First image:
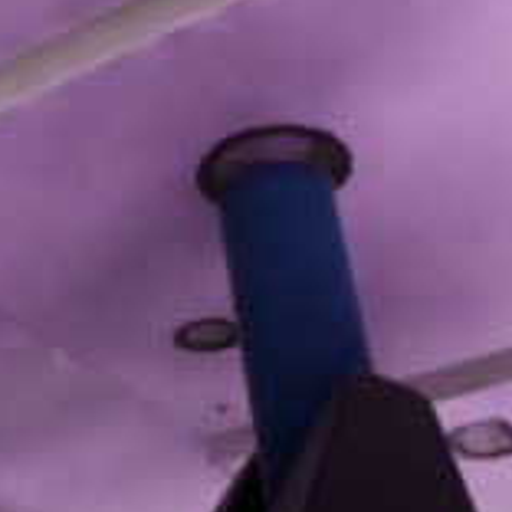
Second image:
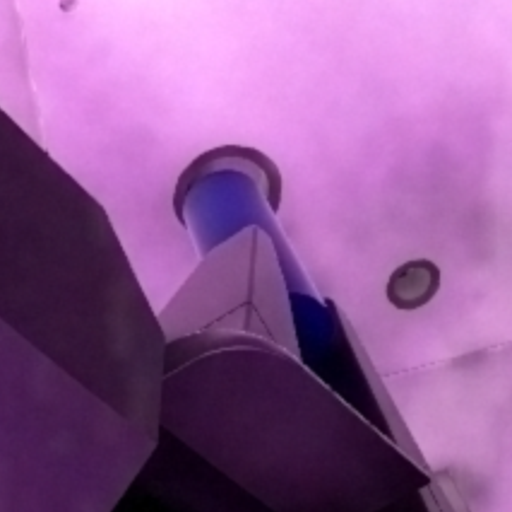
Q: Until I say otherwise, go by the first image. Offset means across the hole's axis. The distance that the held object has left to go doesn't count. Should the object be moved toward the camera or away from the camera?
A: away from the camera

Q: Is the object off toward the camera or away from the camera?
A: toward the camera

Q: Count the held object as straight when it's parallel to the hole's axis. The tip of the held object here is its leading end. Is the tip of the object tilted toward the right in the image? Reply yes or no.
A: no

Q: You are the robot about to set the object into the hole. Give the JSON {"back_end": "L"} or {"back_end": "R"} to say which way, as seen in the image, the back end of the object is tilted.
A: {"back_end": "R"}

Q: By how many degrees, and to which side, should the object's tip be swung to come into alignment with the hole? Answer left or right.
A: 3 degrees, right
